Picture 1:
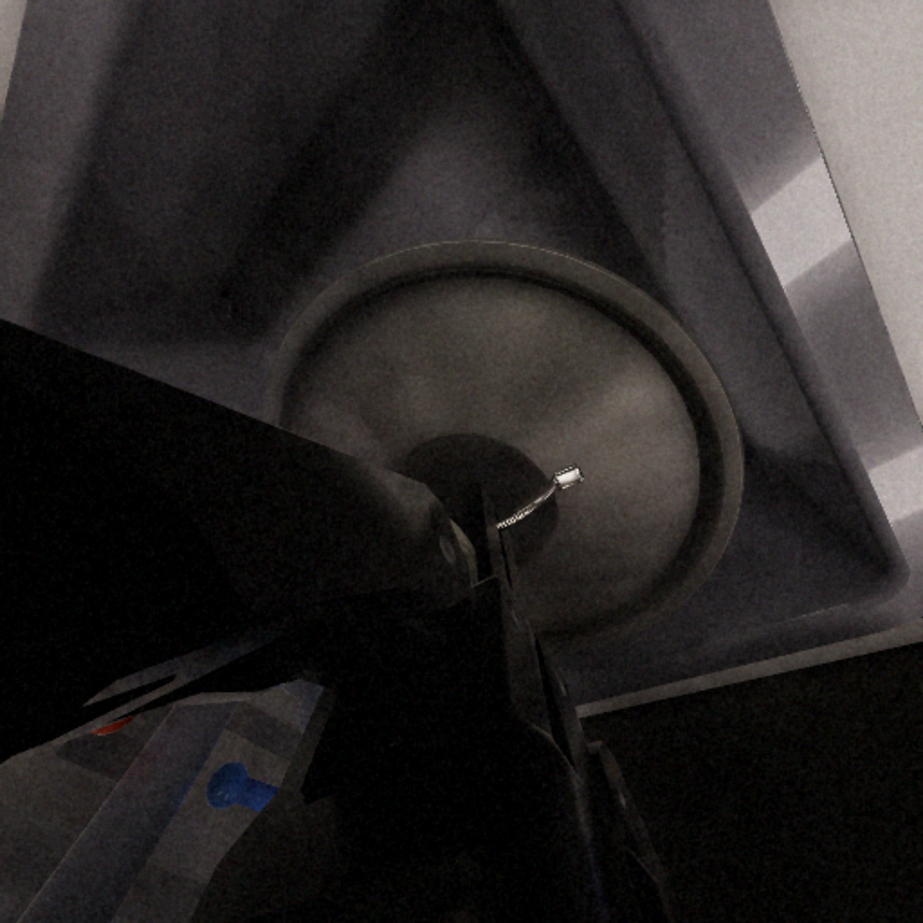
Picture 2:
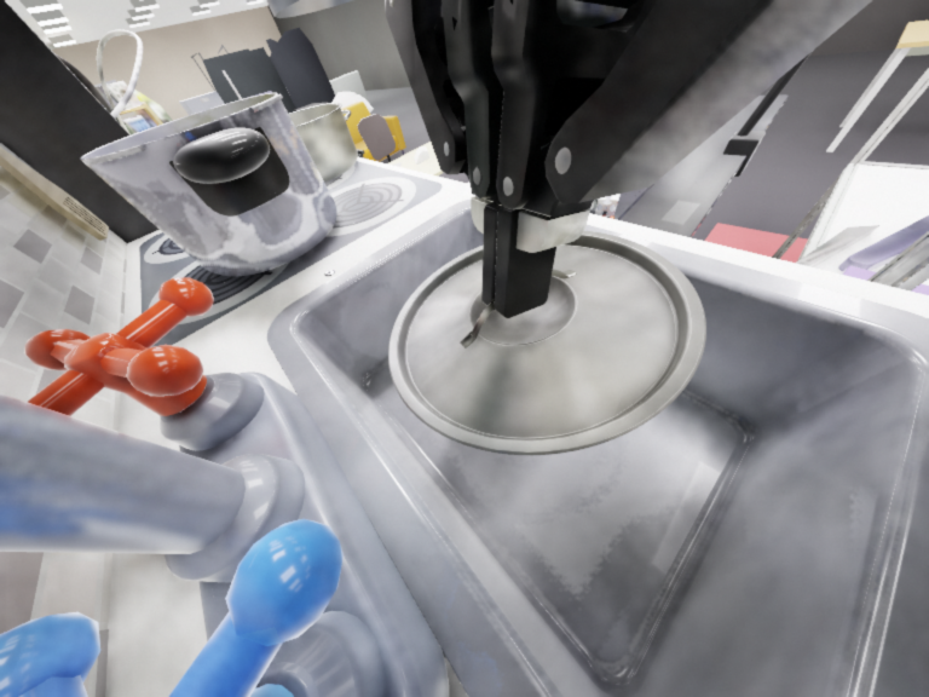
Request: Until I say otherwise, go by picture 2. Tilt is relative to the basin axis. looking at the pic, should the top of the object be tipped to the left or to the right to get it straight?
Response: right
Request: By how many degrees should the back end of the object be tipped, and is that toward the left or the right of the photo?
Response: 6.3°, toward the right.
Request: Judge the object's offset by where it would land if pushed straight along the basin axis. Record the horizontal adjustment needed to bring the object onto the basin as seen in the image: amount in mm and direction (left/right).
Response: 2.3 mm left
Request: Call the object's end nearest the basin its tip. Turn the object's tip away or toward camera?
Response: away
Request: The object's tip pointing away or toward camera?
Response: toward
